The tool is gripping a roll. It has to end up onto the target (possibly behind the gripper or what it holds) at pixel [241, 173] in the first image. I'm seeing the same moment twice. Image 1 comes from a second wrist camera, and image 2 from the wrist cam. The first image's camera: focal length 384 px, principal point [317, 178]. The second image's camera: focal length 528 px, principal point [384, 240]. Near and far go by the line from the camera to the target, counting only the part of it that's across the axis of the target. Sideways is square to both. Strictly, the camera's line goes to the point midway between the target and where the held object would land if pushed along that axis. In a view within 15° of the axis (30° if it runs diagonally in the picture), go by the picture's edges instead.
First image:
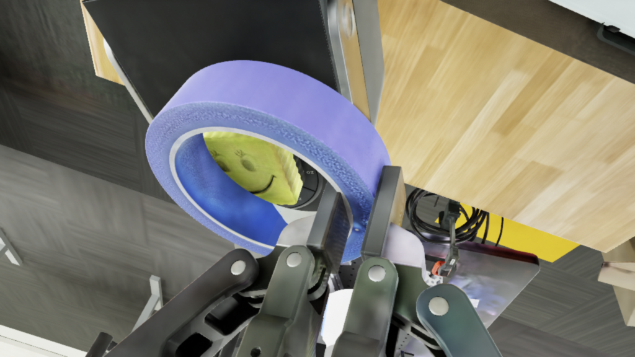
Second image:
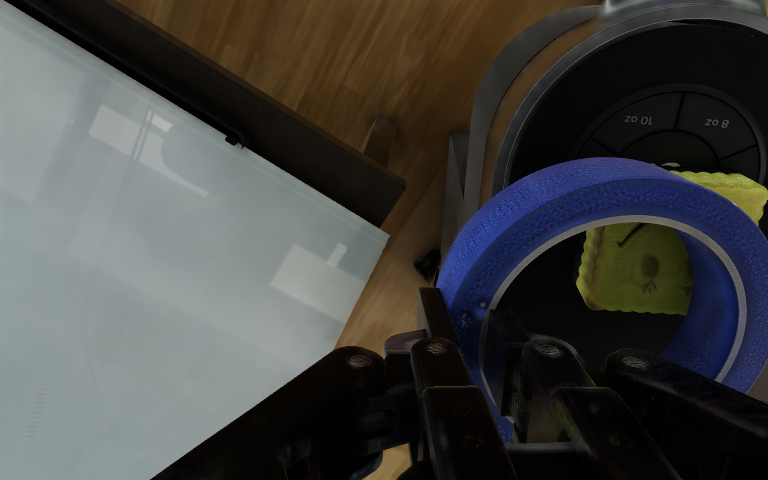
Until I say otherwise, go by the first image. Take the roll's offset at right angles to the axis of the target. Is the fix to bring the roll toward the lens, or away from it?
Away from the lens, 32 mm.
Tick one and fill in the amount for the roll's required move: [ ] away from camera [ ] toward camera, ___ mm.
Away from camera, 32 mm
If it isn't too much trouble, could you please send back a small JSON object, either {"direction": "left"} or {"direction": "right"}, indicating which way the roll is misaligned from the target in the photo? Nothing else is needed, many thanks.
{"direction": "right"}
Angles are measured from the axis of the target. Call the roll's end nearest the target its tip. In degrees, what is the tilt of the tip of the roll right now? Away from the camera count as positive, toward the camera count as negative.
-5.8°
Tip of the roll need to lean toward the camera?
No
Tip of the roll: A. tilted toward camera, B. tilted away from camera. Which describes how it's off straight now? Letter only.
A
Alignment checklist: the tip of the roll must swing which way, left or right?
left
